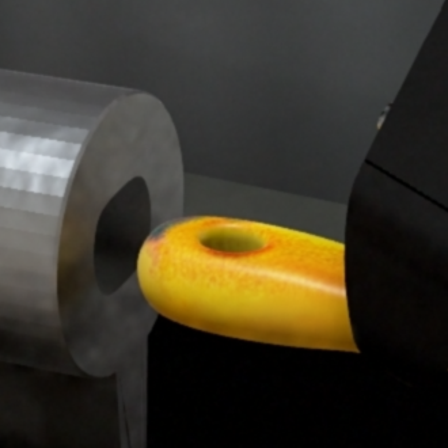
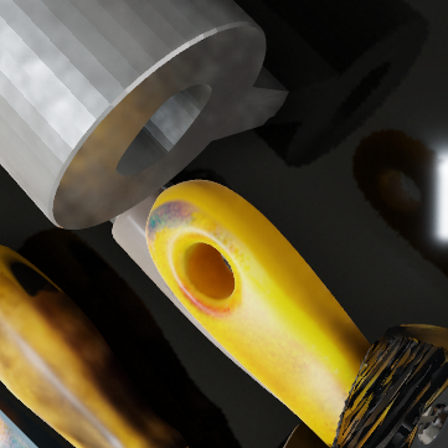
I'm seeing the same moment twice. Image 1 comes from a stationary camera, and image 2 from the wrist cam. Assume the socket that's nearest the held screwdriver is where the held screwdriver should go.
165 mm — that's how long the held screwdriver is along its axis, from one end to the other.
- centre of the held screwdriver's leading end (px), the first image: (139, 258)
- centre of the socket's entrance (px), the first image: (122, 235)
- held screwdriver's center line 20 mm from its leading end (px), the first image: (255, 281)
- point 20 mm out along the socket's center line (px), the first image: (236, 255)
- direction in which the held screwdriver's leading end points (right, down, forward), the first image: [-0.88, -0.17, 0.45]
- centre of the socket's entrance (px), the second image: (164, 130)
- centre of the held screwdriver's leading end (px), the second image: (162, 192)
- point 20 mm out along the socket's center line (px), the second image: (245, 215)
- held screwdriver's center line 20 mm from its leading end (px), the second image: (242, 280)
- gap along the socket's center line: 6.8 mm
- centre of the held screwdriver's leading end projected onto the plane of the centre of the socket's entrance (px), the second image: (136, 164)
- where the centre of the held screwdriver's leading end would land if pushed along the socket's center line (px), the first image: (101, 251)
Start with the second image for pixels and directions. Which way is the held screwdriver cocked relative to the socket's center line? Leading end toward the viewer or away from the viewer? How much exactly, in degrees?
0.9° toward
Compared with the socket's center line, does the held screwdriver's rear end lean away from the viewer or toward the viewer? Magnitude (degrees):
0.9° away
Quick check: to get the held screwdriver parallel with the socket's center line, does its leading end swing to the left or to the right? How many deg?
0.5° left
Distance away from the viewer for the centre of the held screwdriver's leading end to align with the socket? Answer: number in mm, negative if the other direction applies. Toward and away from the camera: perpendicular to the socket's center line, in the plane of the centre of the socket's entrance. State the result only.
-2.7
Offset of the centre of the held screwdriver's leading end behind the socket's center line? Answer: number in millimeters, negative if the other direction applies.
2.7
